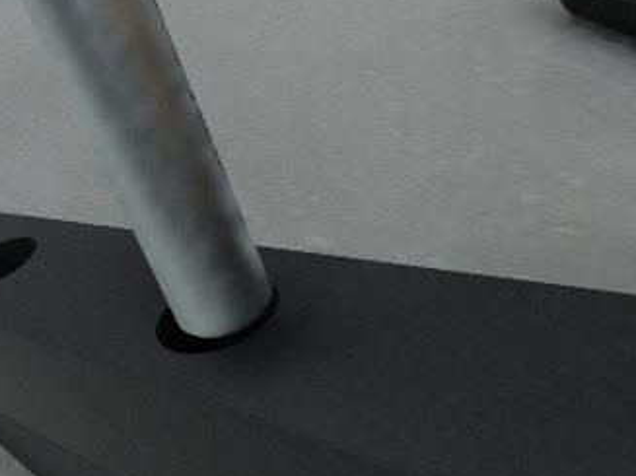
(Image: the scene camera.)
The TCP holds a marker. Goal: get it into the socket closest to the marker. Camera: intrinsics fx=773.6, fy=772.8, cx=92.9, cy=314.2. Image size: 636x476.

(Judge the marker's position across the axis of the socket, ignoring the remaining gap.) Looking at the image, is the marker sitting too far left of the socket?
No

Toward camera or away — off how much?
8.5 mm toward the camera.

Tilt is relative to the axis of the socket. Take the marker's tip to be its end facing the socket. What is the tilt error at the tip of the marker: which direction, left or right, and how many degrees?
Right, 2.0°
